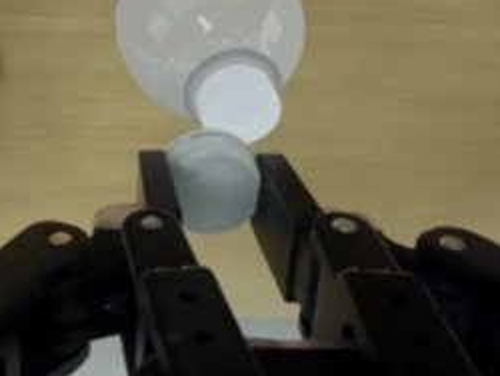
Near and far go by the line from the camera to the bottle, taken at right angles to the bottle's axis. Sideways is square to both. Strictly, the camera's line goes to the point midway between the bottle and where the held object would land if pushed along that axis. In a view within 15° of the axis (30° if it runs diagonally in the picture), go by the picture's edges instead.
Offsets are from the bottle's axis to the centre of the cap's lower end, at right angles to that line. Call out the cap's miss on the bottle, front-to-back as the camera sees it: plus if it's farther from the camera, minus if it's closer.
+8.8 mm
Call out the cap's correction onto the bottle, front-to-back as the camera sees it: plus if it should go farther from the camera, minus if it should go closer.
-8.8 mm
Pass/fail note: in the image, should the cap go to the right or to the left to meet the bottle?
To the right
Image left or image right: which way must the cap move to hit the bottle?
Image right
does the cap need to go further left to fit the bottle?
no
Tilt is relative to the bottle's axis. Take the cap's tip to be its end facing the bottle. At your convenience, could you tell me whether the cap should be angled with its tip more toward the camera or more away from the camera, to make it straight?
Toward
